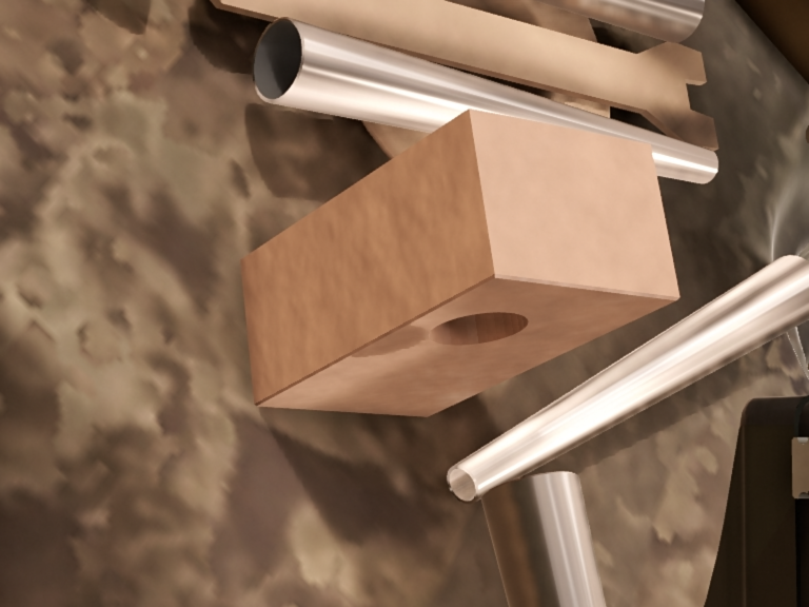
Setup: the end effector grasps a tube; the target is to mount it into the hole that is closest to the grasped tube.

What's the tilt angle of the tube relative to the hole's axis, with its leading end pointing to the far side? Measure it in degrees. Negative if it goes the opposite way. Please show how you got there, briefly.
If it were straight, the tube would be seen about 78° from end-on
It's seen about 77° from end-on
Its rear end leans 78 - 77 = 1° to the near side, so its leading end points to the far side
Answer: 1

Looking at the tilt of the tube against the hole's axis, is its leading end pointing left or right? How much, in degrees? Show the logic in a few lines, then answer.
Leading end at (529, 486)
10 mm back along its center line: (540, 533)
If it were straight, that would be at (537, 534)
The difference has a component of 3.5 px right
At about 4.89 px/mm, that's 3.5 / 4.89 = 0.7 mm
Its rear end leans asin(0.7 / 10) = 4° that way, so its leading end points left
Answer: 4° left
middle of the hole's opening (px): (478, 329)
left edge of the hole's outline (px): (428, 336)
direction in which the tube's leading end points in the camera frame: [-0.20, -0.92, 0.33]
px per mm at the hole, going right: 4.7
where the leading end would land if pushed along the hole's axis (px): (504, 324)
